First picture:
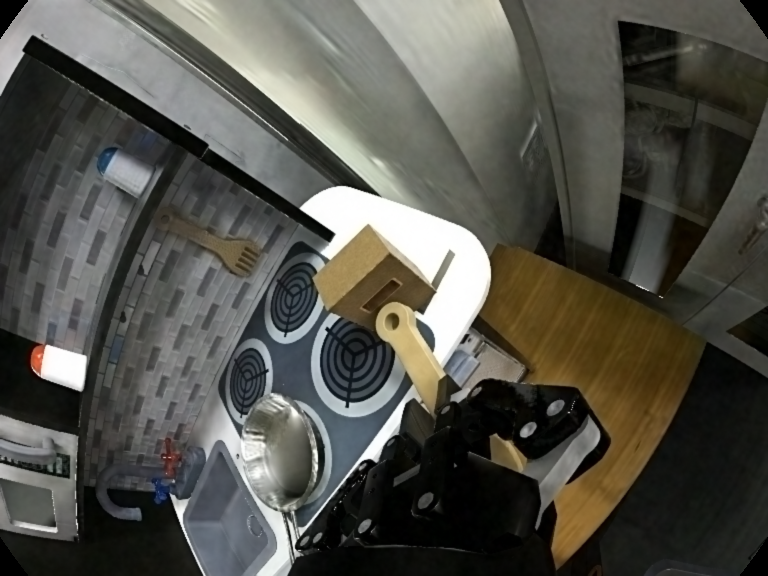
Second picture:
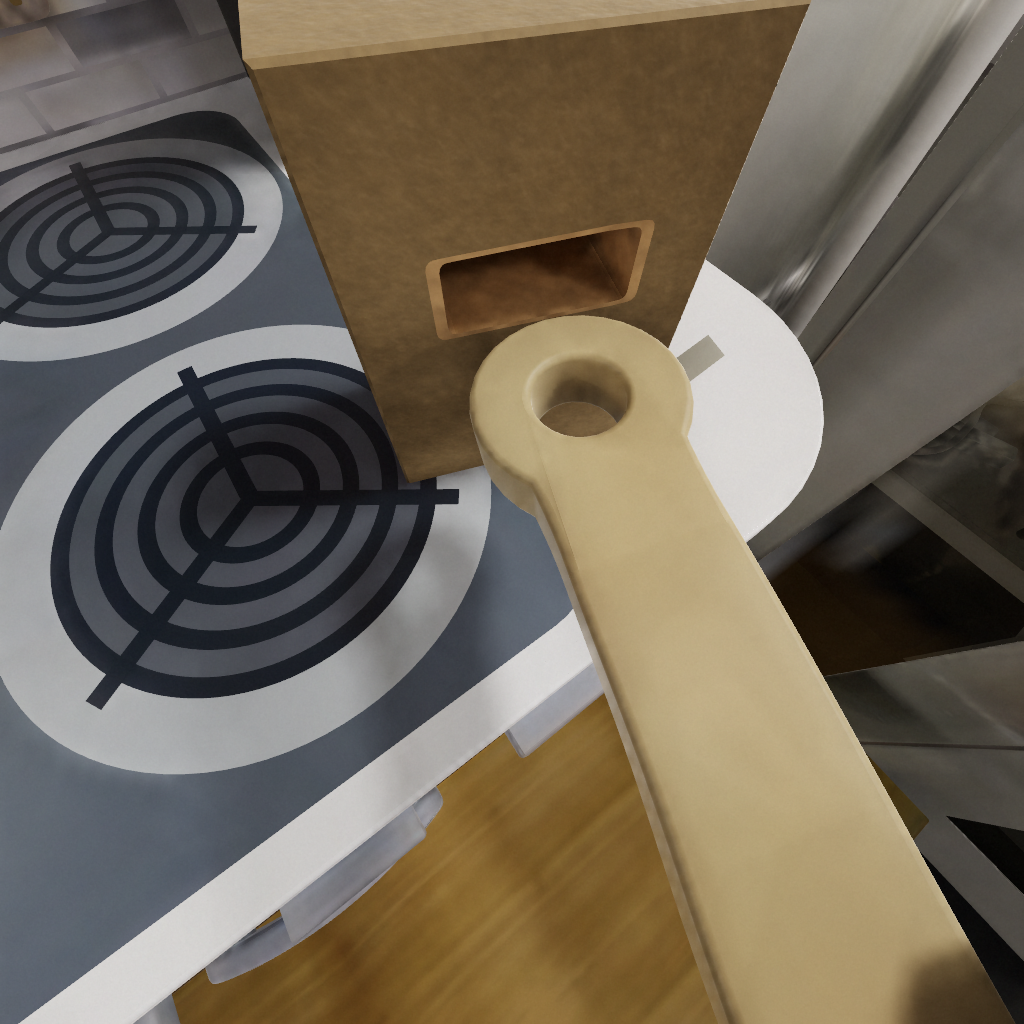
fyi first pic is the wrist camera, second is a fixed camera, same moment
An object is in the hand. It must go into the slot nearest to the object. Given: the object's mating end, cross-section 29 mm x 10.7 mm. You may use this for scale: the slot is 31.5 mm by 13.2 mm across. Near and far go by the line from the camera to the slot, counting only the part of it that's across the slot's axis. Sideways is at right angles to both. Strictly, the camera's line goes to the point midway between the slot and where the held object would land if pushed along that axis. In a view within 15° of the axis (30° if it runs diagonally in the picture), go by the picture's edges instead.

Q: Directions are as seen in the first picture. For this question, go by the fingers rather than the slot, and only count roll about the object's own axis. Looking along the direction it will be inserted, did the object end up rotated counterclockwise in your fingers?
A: Yes

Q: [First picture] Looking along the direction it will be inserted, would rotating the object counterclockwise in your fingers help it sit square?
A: No

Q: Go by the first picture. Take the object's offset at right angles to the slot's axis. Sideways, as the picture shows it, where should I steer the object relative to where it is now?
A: Further right

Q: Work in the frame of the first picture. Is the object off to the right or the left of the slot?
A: It's off to the left.

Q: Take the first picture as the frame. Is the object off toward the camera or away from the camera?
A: away from the camera

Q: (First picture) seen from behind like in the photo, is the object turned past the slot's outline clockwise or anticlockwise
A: anticlockwise

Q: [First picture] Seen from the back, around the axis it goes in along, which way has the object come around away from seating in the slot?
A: Counterclockwise
